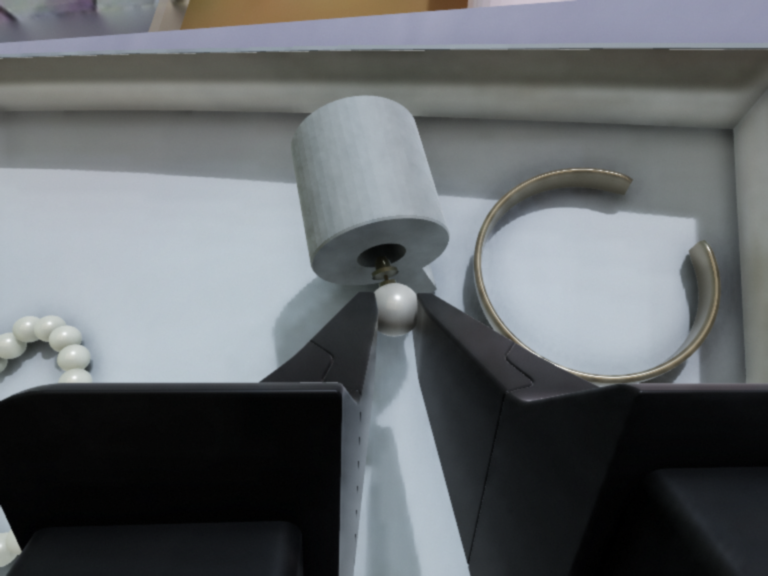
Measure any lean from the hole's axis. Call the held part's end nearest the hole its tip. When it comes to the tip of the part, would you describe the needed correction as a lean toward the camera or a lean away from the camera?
Away
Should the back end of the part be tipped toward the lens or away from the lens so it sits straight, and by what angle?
Toward the lens, 7°
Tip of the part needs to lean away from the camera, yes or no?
Yes
